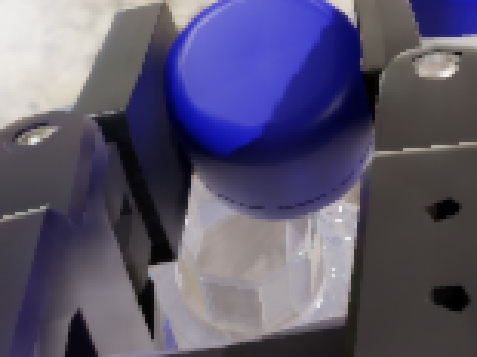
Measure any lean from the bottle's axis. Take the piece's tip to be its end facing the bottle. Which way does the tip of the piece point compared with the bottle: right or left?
Right
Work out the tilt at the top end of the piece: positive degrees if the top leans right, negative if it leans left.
-7°
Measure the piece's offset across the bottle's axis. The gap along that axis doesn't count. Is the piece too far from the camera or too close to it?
Too far from the camera, by 10.3 mm.
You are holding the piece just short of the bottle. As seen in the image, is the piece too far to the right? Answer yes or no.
Yes
